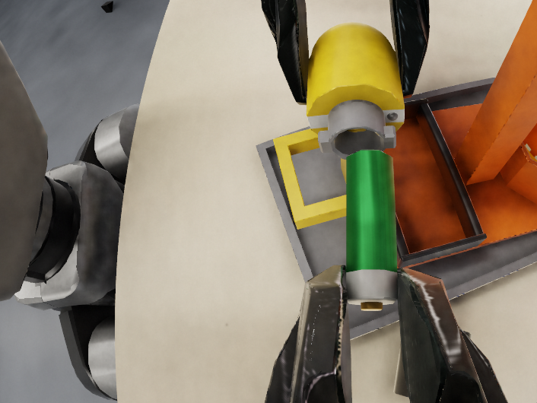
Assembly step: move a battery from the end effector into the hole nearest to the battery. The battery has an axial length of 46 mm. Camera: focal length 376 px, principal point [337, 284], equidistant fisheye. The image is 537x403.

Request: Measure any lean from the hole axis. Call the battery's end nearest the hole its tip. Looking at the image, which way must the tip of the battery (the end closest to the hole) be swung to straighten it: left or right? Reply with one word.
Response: left
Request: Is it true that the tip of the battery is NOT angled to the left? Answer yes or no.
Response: yes
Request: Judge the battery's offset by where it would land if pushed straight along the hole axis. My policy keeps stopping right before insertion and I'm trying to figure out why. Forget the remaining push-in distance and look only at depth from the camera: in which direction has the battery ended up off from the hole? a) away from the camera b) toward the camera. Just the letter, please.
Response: b
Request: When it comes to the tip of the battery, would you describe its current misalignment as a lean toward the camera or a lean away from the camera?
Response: Toward
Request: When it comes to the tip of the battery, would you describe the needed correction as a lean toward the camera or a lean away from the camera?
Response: Away
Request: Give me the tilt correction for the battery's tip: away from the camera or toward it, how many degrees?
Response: Away from the camera, 6°
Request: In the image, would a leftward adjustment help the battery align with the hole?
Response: Yes
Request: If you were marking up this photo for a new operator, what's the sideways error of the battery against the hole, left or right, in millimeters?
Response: Right, 3.4 mm
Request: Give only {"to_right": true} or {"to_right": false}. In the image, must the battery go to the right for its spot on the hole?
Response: {"to_right": false}
